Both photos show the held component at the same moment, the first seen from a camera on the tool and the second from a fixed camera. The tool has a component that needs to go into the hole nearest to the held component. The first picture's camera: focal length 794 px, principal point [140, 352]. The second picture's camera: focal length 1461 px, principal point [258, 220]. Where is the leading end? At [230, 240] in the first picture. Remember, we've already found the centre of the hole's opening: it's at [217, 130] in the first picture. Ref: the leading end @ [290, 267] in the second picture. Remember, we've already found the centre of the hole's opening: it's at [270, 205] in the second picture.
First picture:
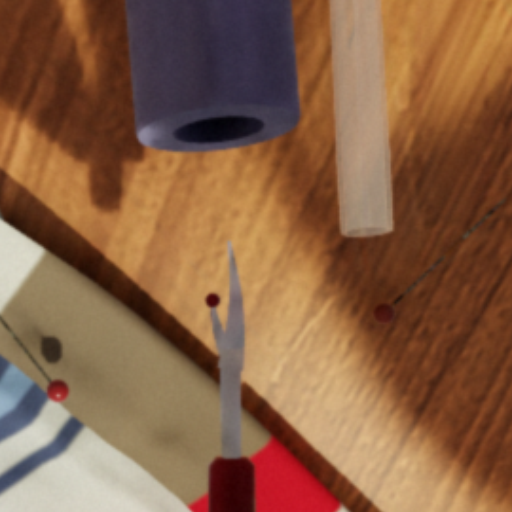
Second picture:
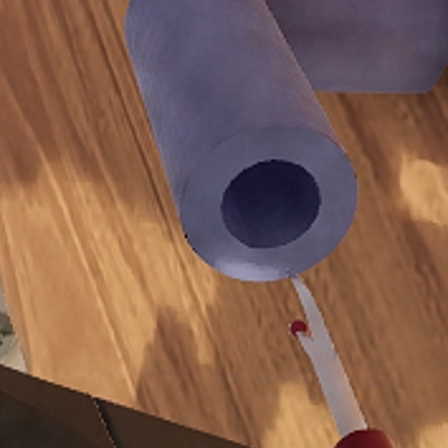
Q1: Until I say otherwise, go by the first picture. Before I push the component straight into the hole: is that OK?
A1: No. Tilt the component's back end 4.0° right, pivoting on its leading end. Then push it straight in.
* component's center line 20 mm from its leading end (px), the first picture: [232, 397]
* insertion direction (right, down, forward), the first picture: [-0.08, -1.00, 0.00]
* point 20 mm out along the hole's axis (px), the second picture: [310, 300]
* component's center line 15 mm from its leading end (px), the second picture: [325, 356]
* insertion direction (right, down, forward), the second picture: [-0.20, -0.50, 0.85]
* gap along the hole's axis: 14.4 mm
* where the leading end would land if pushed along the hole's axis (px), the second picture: [263, 201]
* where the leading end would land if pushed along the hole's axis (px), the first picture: [221, 128]
